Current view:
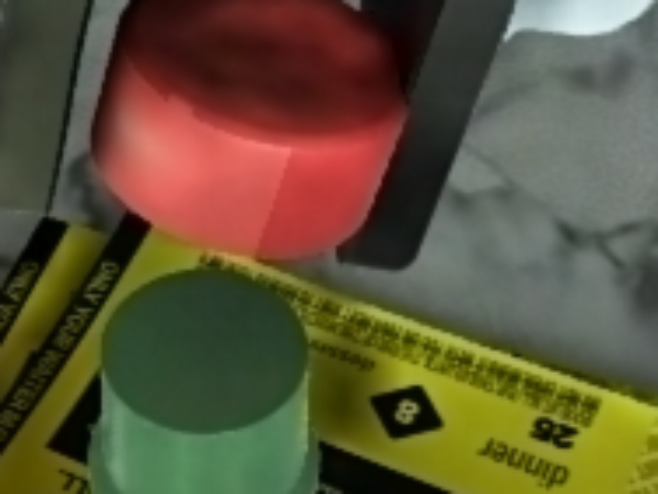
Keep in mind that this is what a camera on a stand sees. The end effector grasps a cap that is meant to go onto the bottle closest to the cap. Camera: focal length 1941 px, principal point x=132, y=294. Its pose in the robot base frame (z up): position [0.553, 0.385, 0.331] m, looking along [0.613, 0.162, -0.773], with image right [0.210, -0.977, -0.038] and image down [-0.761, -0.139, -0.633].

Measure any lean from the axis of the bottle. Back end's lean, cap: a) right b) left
a
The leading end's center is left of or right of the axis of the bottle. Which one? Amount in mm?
2.7 mm right
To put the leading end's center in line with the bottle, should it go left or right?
left
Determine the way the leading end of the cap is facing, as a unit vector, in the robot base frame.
[-0.18, 0.21, -0.96]
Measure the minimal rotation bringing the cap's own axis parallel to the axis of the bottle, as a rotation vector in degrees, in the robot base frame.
[-12, -11, 0]
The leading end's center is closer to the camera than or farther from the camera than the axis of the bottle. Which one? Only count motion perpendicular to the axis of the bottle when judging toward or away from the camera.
farther
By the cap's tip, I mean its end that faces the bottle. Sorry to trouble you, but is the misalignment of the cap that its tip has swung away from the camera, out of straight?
No
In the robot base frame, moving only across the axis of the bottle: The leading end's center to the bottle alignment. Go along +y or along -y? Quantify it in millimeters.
2.1 mm +y
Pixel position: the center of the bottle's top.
x=204, y=348
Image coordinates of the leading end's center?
x=231, y=163
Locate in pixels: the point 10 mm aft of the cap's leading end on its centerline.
x=259, y=75
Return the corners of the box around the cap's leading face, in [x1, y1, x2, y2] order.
[89, 75, 371, 260]
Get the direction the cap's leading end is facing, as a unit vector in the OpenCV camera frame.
[-0.21, 0.72, 0.67]
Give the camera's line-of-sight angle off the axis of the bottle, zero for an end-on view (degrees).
37.7
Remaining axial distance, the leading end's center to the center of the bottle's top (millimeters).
24.0 mm
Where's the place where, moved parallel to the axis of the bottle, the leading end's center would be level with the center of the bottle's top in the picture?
x=231, y=327
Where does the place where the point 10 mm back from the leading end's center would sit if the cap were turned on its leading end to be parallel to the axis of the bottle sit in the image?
x=231, y=84
